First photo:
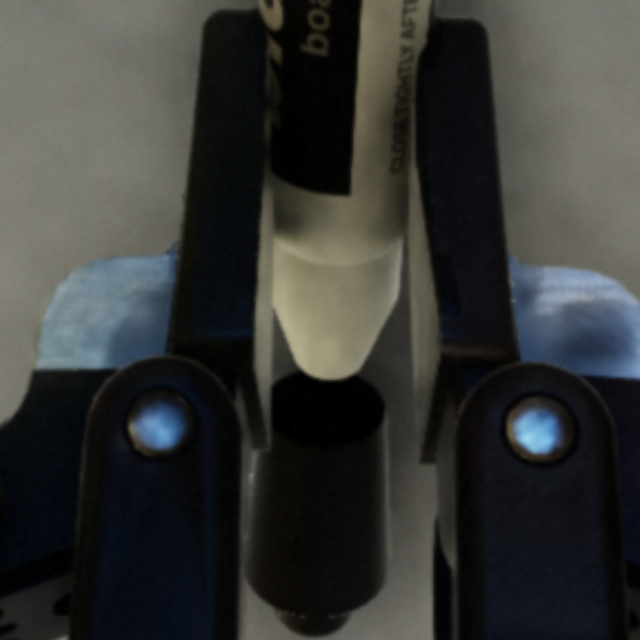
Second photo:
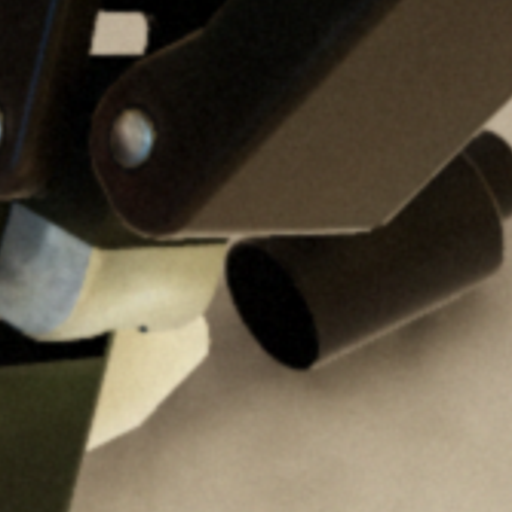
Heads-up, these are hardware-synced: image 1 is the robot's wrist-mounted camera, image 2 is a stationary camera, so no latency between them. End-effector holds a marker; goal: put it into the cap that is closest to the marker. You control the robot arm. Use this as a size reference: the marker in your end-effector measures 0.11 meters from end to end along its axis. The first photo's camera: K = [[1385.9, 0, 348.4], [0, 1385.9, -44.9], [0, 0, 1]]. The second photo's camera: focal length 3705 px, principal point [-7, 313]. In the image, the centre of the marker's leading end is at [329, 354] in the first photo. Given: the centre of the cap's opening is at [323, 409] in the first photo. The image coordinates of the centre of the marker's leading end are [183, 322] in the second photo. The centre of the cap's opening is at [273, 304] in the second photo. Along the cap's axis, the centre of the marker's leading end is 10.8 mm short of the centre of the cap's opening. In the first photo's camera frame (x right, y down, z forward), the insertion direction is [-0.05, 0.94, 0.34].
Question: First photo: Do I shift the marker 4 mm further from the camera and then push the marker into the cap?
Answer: No. Swing the marker's rear end 7° further from the camera, pivoting on its leading end. Then make that move, and slide it straight in.
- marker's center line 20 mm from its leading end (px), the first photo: [337, 211]
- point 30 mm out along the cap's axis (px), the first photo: [335, 186]
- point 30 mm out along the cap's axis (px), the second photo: [35, 448]
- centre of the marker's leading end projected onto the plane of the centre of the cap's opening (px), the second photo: [268, 271]
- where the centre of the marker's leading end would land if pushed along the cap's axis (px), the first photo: [325, 432]
